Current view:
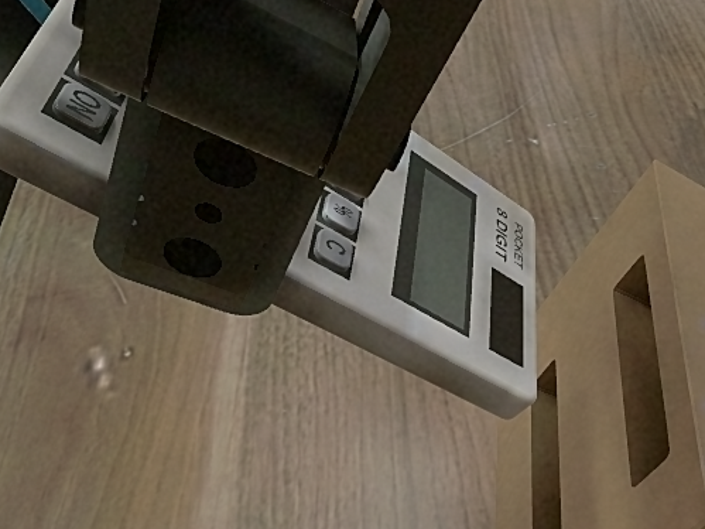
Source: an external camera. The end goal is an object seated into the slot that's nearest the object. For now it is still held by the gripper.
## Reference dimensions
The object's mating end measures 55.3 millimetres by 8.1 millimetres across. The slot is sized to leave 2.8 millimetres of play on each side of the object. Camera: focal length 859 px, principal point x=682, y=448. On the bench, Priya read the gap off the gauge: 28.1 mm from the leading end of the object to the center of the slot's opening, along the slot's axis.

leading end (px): x=525, y=312
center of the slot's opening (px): x=638, y=362
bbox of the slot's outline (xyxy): [612, 251, 670, 490]
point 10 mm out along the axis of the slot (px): x=600, y=346
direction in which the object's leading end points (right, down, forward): [0.67, 0.39, 0.63]
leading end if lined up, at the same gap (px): x=525, y=314
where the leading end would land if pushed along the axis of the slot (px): x=639, y=360
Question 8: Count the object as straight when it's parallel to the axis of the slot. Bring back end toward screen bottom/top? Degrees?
Toward screen bottom, 8.2°
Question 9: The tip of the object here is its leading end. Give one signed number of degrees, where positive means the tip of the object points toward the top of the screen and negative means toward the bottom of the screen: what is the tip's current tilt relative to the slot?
-8.2
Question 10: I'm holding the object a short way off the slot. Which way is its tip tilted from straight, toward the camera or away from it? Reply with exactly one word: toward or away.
away
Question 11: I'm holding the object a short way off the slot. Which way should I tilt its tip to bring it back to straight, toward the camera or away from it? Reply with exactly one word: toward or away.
toward
